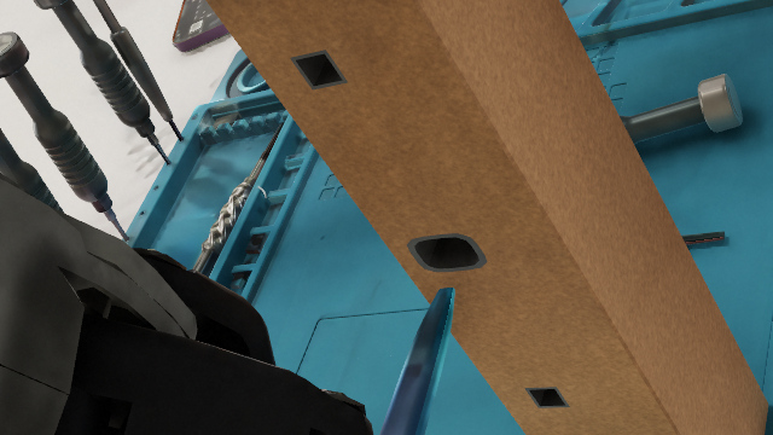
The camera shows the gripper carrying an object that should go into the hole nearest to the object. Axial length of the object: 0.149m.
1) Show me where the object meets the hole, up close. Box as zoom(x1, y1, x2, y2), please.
zoom(380, 215, 600, 435)
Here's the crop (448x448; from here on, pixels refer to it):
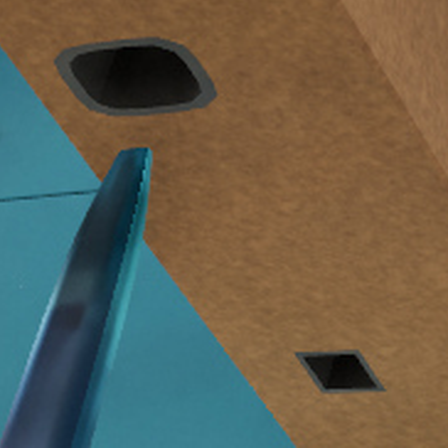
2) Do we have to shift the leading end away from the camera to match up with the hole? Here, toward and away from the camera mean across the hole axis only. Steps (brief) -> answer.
Leading end at [136, 152], hole at [134, 78]
Gap along the axis ≈ 7.3 mm
Pushed straight in, it lands at [155, 94]
Its miss has a component of 8.5 px away from the camera
Scale that way ≈ 5.98 px/mm
Offset = 8.5 / 5.98 = 1.4 mm
So: no
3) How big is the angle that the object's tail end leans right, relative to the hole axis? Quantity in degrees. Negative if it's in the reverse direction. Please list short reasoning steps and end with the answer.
Leading end at [136, 152]
30 mm back along its center line: [52, 418]
If it were straight, that would be at [47, 414]
The difference has a component of 6.9 px right
At about 11.19 px/mm, that's 6.9 / 11.19 = 0.6 mm
Its tail end leans asin(0.6 / 30) = 1° that way, so its leading end points left
So: 1
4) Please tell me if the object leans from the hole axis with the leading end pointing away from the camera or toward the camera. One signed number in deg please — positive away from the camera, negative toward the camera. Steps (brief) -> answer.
Leading end at [136, 152]
30 mm back along its center line: [52, 418]
If it were straight, that would be at [47, 414]
The difference has a component of 2.5 px away from the camera
At about 5.34 px/mm, that's 2.5 / 5.34 = 0.5 mm
Its tail end leans asin(0.5 / 30) = 1° that way, so its leading end points toward the camera
So: -1
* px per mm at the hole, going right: 10.2
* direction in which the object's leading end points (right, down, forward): [0.28, -0.76, 0.58]
